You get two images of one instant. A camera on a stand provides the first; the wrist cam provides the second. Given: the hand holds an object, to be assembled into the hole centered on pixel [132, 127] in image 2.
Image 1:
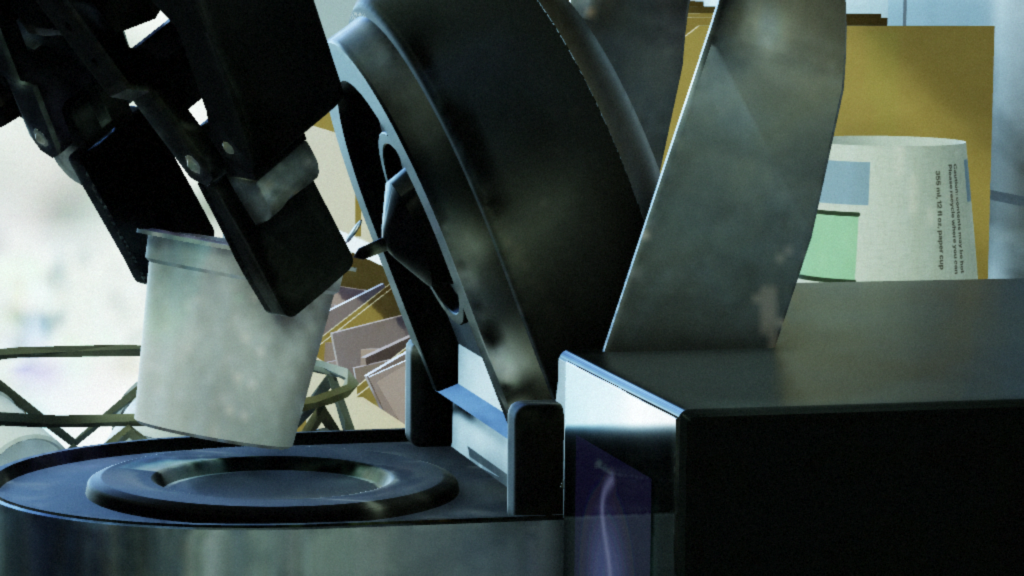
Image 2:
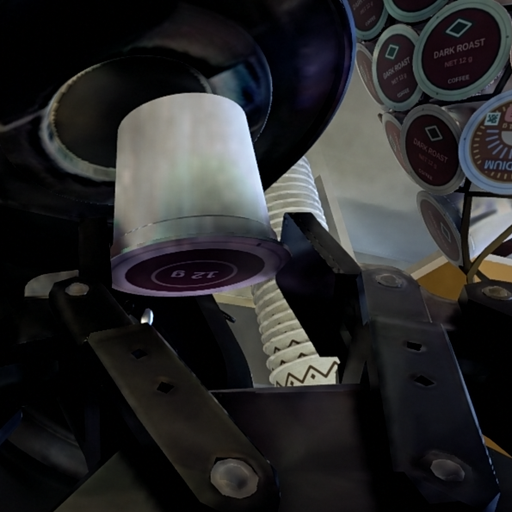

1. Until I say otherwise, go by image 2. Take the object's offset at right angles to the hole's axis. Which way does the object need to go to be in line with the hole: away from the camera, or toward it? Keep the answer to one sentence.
It needs to go away from the camera.

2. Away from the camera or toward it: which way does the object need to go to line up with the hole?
away

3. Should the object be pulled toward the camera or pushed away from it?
pushed

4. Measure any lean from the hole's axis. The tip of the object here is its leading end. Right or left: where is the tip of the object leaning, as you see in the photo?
right

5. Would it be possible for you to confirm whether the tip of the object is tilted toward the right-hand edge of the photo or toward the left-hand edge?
It is tilted toward the right-hand edge.

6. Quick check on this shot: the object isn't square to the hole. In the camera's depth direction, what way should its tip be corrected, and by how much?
Away from the camera, 11°

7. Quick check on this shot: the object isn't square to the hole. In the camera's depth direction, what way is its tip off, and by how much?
Toward the camera, 11°

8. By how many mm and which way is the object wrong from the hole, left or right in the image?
14 mm right
